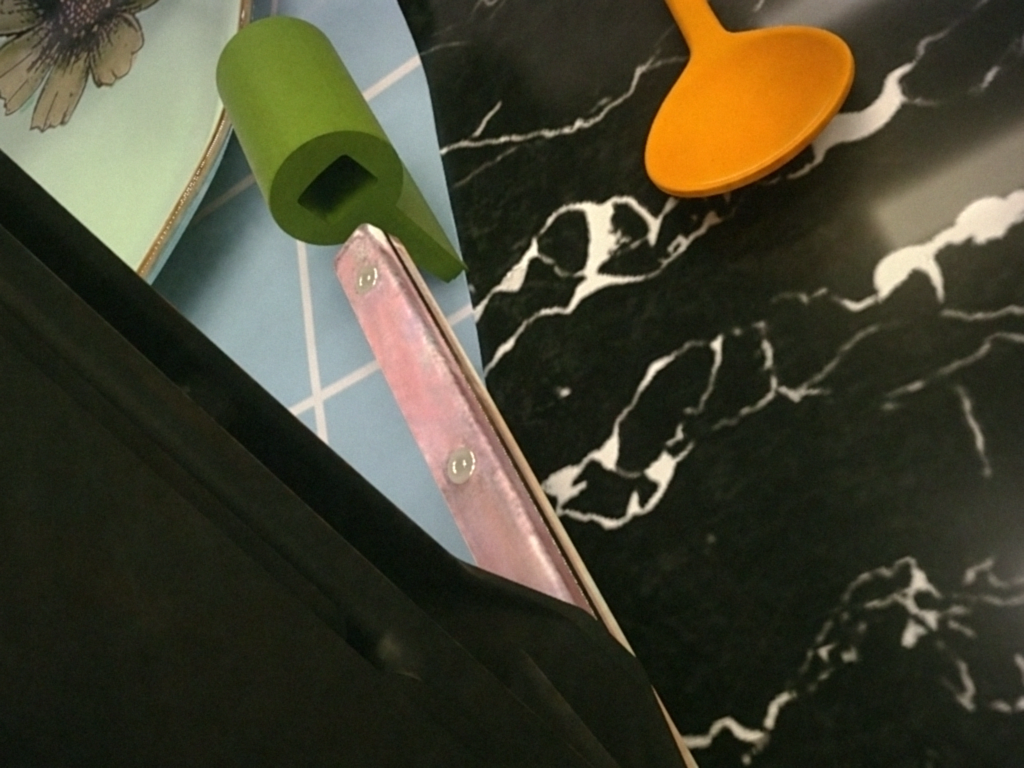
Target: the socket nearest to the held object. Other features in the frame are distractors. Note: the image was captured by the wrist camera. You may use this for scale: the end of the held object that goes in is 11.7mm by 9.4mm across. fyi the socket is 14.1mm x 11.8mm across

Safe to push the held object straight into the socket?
No. Twist the held object 9° clockwise, as seen from its tail end. Then slide it straight in.
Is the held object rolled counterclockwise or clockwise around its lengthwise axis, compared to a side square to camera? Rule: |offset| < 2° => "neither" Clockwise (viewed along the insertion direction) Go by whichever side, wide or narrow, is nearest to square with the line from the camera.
Counterclockwise
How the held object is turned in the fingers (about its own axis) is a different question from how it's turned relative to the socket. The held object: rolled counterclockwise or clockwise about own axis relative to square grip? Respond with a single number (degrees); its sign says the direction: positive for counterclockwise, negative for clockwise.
8
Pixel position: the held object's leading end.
[363, 246]
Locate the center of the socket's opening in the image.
[338, 190]
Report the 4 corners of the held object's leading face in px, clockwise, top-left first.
[362, 217], [397, 233], [363, 274], [328, 259]
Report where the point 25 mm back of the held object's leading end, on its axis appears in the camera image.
[408, 332]
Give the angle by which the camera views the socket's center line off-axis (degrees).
39°
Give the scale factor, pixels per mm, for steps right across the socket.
5.0
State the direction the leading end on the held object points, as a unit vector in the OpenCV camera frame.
[-0.40, -0.68, 0.61]
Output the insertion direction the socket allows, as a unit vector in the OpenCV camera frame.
[-0.40, -0.69, 0.61]
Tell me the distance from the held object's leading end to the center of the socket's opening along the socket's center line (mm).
18.2 mm
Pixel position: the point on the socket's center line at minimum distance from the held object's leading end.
[366, 245]
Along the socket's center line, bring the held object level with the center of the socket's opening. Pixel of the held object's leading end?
[334, 191]
